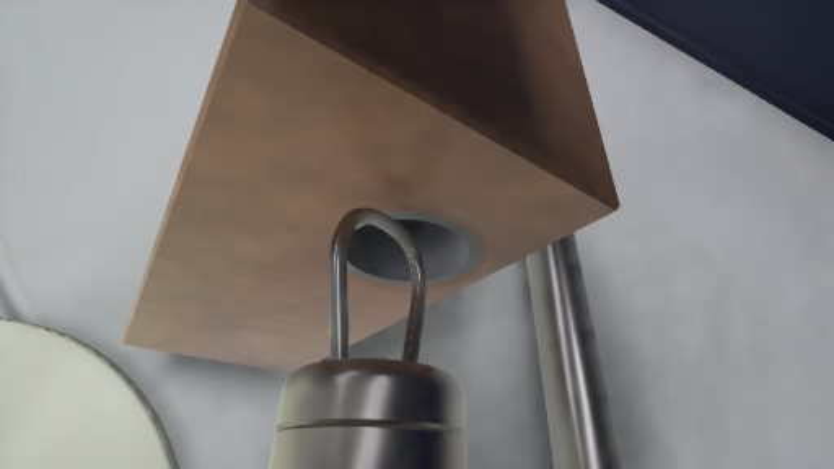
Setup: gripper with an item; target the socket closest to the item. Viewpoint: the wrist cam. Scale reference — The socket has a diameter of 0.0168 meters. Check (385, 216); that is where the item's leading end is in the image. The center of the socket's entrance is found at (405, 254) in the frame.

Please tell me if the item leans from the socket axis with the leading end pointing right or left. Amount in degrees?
Left, 1 deg
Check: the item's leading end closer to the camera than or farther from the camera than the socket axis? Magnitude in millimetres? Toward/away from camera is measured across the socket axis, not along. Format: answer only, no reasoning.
Closer, 12.0 mm
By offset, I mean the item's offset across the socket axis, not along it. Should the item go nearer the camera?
No
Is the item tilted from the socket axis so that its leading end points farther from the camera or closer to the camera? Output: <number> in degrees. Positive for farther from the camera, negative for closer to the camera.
-1
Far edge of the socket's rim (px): (403, 281)
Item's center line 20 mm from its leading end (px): (372, 420)
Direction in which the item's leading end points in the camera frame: [0.02, -0.86, 0.50]
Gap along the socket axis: 2.1 mm
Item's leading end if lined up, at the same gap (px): (405, 268)
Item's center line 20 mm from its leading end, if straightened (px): (370, 419)
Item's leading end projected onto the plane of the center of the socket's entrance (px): (387, 199)
